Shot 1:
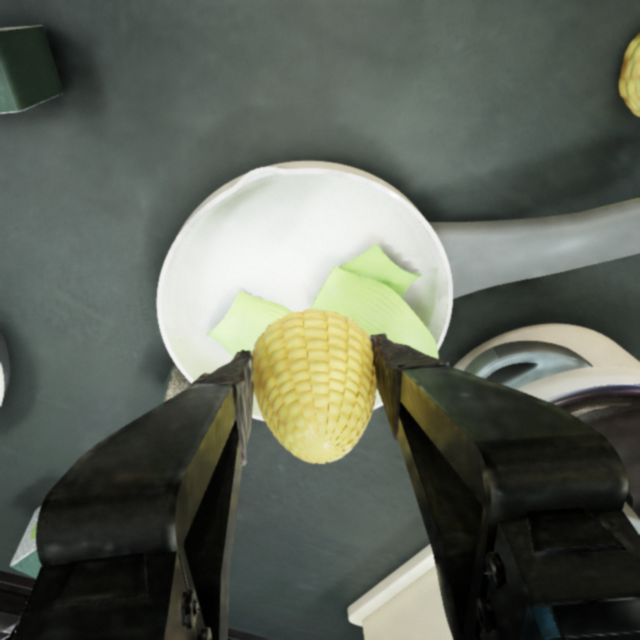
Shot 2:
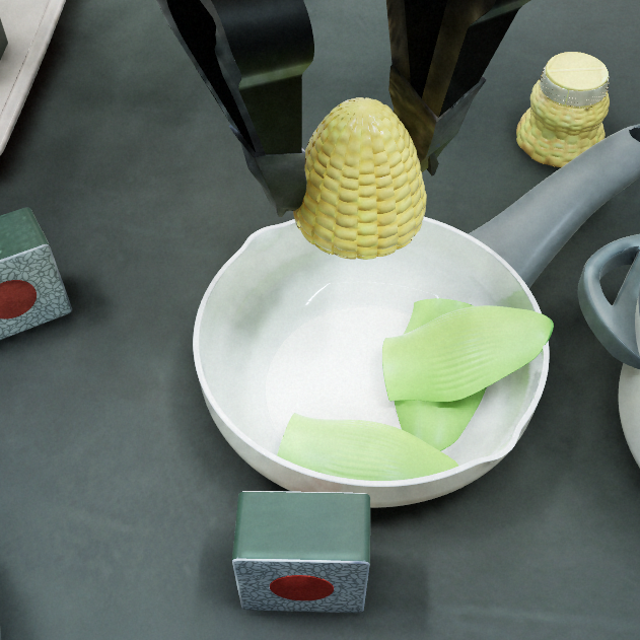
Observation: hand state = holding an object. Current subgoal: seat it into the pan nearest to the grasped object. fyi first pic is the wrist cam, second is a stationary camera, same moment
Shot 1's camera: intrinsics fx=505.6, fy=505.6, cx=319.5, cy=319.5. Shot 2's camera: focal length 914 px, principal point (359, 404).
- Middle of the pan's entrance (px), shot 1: (307, 317)
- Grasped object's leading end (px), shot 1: (313, 359)
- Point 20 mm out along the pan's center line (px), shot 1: (309, 346)
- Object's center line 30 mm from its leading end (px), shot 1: (320, 428)
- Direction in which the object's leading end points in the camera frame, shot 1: [-0.07, -0.54, 0.84]
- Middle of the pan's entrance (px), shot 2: (370, 333)
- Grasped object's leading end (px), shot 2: (358, 213)
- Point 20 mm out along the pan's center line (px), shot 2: (373, 293)
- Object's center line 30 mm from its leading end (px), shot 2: (361, 131)
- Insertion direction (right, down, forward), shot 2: [-0.03, 0.57, 0.82]
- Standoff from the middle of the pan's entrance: 43.3 mm
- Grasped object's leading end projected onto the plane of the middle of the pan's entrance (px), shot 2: (355, 309)
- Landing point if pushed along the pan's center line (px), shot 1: (306, 291)
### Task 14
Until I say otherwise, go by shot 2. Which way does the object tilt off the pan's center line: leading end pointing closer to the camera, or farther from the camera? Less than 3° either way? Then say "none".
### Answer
none
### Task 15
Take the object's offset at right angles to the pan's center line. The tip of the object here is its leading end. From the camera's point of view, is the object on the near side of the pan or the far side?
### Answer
The far side.
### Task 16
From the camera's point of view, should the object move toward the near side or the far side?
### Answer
Toward the near side.
